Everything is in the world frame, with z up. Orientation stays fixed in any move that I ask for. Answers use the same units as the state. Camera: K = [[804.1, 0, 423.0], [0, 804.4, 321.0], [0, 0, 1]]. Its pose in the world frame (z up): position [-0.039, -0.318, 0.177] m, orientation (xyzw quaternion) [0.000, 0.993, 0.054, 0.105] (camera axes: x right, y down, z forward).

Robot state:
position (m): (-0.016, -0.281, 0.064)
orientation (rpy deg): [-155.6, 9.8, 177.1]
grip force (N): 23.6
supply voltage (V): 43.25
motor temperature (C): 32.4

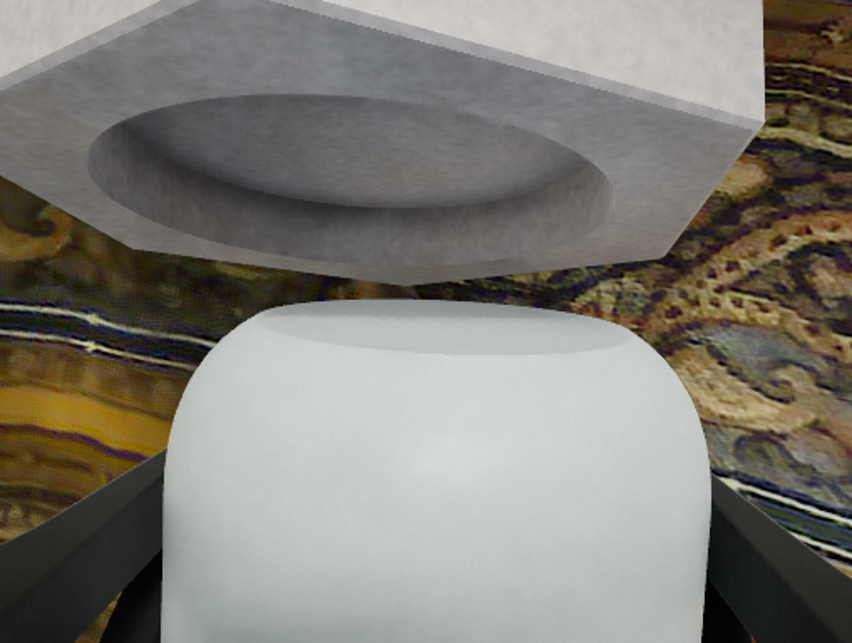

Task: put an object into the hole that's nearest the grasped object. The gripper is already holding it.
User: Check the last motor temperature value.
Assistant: 32.4 C

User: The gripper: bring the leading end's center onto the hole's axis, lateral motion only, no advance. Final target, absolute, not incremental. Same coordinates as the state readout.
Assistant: (-0.004, -0.282, 0.067)
